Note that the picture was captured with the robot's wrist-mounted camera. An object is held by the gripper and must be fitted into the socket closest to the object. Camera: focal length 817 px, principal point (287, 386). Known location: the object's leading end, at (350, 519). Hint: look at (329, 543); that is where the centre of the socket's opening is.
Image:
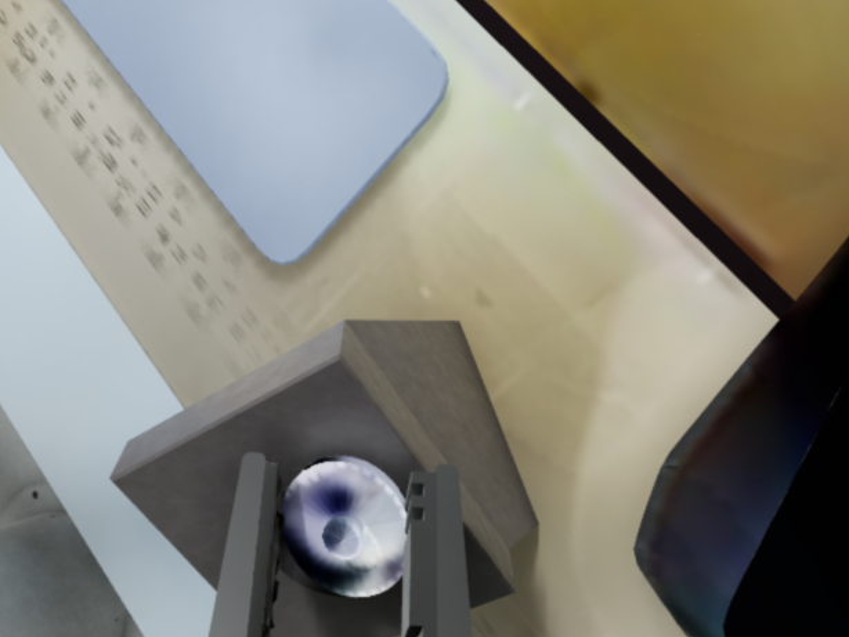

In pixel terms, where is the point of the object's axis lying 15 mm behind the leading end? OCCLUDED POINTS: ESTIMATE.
(347, 545)
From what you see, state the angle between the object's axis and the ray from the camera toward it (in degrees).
16°
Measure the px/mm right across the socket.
5.2
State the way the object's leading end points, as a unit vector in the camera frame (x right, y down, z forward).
[0.10, -0.12, 0.99]
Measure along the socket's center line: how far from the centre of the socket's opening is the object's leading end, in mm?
5 mm
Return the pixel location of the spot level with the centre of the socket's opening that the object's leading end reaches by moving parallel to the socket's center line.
(351, 502)
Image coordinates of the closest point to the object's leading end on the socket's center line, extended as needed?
(327, 561)
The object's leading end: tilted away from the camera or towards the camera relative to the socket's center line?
away
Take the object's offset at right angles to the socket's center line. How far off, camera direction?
11 mm too close to the camera.
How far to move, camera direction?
11 mm away from the camera.
